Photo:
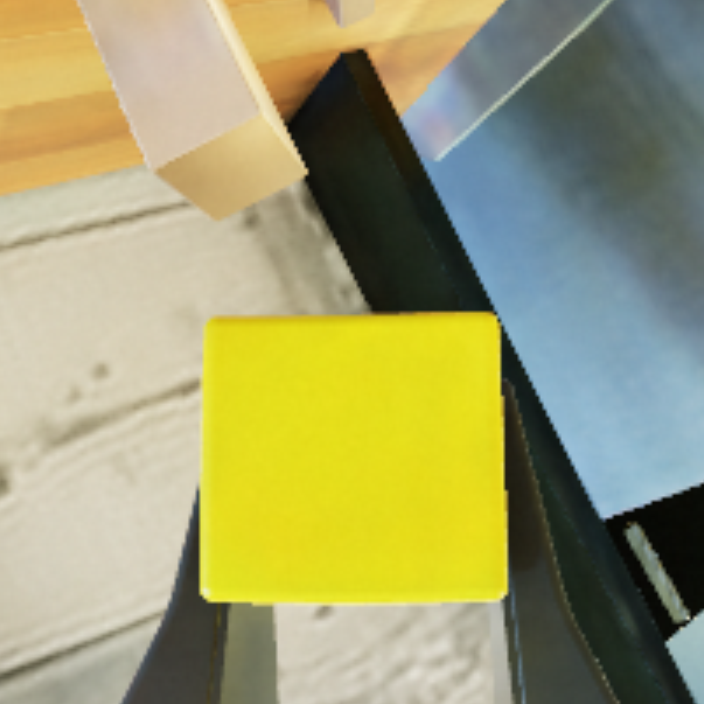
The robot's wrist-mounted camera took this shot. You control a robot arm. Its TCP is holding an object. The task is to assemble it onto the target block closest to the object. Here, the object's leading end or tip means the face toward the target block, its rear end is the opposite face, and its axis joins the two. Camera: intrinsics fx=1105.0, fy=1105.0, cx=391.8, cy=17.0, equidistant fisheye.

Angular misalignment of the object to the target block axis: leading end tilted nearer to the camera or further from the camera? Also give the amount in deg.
1 deg further

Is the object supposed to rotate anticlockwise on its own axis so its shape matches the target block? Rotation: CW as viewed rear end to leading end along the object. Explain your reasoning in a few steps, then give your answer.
Across its leading end, its midline runs from [251, 356] to [486, 352]
Matched to the target block, that would run from [253, 358] to [486, 350]
So it's rolled about 5° clockwise
Final answer: yes

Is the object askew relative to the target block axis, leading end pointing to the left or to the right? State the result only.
right
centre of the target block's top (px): [239, 174]
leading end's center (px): [368, 355]
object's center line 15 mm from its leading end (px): [369, 476]
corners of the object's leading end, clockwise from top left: [201, 313], [498, 308], [478, 380], [284, 384]
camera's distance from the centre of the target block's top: 14.3 cm
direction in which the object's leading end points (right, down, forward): [-0.02, -0.90, 0.43]
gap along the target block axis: 28.4 mm
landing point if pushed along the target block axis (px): [269, 160]
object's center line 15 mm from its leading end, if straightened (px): [424, 463]
